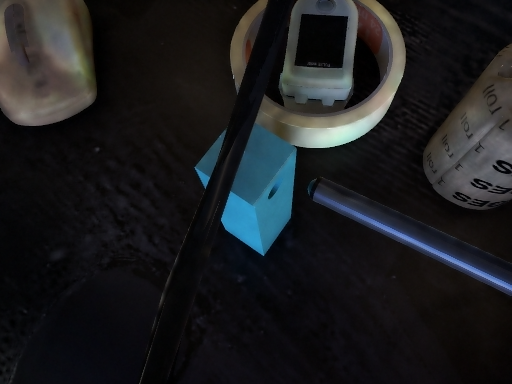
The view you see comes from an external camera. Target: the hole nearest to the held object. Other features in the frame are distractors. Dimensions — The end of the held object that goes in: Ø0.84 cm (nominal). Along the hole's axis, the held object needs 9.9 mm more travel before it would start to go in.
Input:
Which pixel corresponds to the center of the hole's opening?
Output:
[275, 188]

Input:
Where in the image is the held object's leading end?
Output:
[309, 184]

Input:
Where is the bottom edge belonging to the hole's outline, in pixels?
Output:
[268, 199]

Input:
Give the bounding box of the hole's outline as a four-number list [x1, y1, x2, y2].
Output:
[267, 177, 282, 199]

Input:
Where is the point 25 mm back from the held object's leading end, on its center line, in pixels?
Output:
[378, 217]

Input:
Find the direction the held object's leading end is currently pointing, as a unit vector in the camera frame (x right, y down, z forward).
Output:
[-0.84, -0.42, 0.35]

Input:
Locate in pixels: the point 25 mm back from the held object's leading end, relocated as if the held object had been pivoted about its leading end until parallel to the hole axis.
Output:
[374, 225]

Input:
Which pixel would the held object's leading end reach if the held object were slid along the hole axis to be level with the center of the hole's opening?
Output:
[285, 169]

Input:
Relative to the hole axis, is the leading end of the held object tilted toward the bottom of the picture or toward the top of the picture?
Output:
down

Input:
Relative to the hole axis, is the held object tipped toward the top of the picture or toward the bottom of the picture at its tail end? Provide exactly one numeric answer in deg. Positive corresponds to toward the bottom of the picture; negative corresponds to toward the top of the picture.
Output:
-7

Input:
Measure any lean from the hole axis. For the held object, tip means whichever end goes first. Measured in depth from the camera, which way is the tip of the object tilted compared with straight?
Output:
Away from the camera

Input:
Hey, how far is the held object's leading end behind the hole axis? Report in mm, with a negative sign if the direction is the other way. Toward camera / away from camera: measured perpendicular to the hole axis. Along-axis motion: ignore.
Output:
-3.2

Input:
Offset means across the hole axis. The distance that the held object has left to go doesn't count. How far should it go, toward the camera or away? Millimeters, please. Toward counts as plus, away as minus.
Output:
-3.2 mm

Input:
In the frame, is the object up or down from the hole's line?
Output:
It's up from the line in the frame.

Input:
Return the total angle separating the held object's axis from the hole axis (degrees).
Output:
9
